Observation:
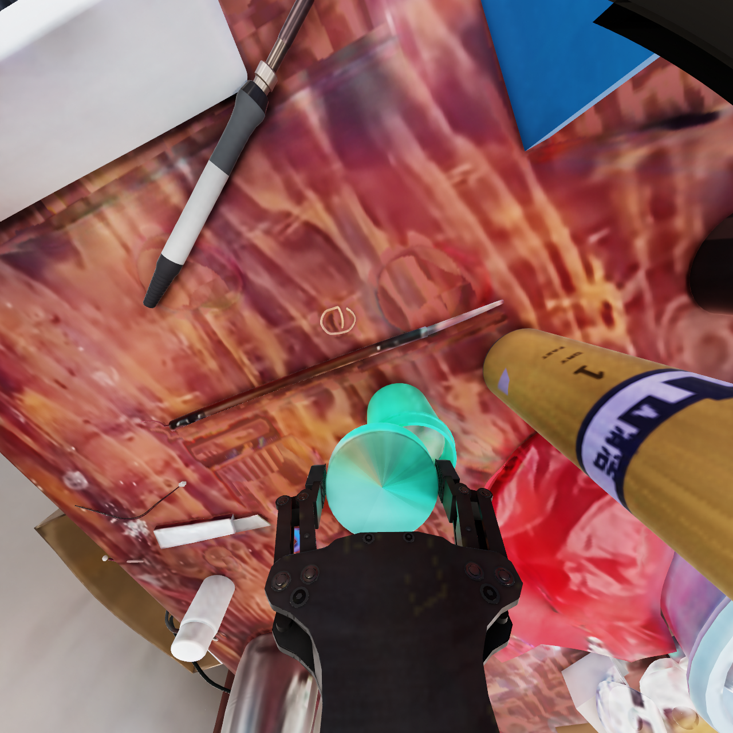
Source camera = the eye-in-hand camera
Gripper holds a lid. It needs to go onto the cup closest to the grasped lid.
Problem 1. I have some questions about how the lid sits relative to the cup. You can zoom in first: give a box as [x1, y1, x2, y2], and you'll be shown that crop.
[260, 340, 560, 640]
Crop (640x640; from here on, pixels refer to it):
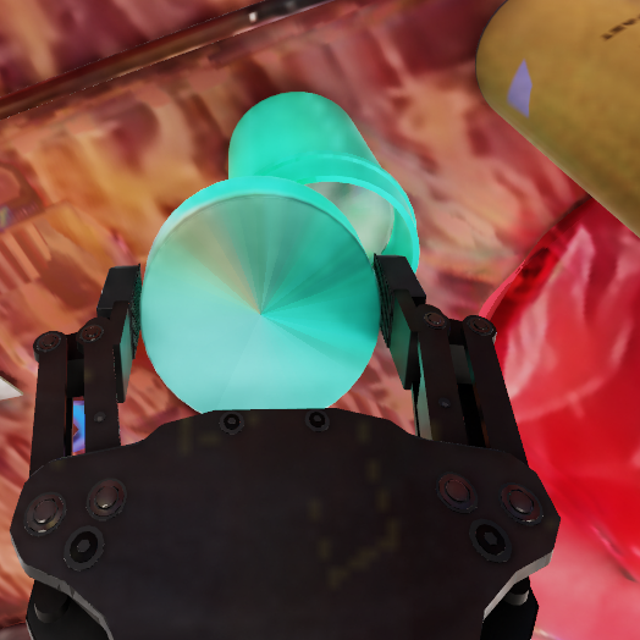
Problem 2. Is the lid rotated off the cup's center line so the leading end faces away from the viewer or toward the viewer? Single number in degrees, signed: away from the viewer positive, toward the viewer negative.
13.5
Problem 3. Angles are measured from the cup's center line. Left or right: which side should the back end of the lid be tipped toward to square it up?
Left
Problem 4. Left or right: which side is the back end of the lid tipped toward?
Right
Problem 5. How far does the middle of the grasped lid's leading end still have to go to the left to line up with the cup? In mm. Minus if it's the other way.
-21
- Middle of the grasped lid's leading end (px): [257, 286]
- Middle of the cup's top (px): [323, 260]
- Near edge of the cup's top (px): [310, 176]
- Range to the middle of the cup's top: 18.6 cm
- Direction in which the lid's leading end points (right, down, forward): [-0.01, -0.07, 1.00]
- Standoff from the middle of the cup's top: 9 mm
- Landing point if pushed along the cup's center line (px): [255, 264]
